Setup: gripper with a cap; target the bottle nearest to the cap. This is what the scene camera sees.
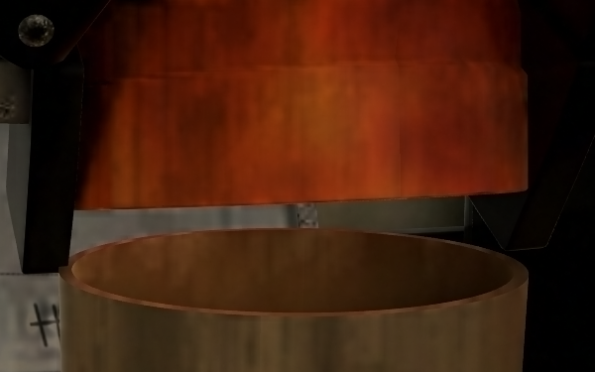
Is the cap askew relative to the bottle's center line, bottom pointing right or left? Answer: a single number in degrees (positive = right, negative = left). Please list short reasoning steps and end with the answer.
Bottom at [282, 200]
30 mm back along its center line: [277, 10]
If it were straight, that would be at [285, 8]
The difference has a component of 8.0 px left
At about 6.44 px/mm, that's 8.0 / 6.44 = 1.2 mm
Its rear end leans asin(1.2 / 30) = 2° that way, so its bottom points right
=> 2
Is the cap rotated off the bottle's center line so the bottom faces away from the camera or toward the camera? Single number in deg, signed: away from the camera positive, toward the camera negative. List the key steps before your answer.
If it were straight, the cap would be seen about 82° from end-on
It's seen about 89° from end-on
Its rear end leans 89 - 82 = 7° away from the camera, so its bottom points toward the camera
=> -7
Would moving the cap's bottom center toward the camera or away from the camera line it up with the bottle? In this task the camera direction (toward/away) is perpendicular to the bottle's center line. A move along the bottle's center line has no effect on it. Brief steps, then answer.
Bottom at [282, 200], bottle at [287, 263]
Gap along the axis ≈ 7.5 mm
Pushed straight on, it lands at [281, 246]
Its miss has a component of 17.3 px away from the camera
Scale that way ≈ 1.16 px/mm
Offset = 17.3 / 1.16 = 14.9 mm
=> toward
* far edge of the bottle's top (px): [287, 226]
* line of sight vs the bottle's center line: 79°
